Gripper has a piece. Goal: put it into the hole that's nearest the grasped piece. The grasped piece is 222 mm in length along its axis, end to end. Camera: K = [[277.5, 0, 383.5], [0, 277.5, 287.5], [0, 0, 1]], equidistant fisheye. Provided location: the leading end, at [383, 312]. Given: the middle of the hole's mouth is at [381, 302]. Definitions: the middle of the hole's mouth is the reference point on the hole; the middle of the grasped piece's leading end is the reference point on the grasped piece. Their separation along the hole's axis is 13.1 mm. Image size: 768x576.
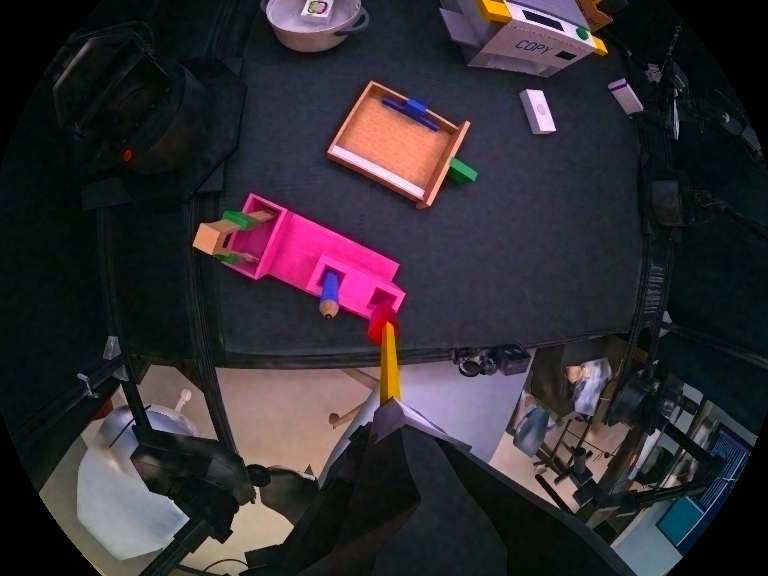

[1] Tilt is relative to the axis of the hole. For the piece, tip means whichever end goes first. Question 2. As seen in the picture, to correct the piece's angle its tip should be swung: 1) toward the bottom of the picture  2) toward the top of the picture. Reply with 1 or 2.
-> 2

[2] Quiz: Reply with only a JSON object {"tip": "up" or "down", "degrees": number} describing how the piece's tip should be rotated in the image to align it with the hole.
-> {"tip": "up", "degrees": 2}

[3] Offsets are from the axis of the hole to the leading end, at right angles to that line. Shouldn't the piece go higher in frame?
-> Yes

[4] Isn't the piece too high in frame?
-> No

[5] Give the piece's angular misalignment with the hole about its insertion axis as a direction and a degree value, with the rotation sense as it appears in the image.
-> clockwise 11 deg

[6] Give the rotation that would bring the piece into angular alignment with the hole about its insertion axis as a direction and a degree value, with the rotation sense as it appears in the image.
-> anticlockwise 11 deg

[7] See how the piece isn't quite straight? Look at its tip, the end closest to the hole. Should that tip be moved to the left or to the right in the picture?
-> Left

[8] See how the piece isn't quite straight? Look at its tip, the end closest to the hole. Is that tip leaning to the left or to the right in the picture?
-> Right
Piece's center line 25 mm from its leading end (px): [383, 319]
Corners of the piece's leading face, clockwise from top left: [382, 300], [395, 310], [384, 323], [371, 313]
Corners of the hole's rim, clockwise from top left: [376, 286], [397, 296], [386, 317], [365, 308]
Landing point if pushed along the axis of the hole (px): [381, 308]
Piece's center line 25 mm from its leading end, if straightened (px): [389, 320]
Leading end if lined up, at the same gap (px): [383, 306]
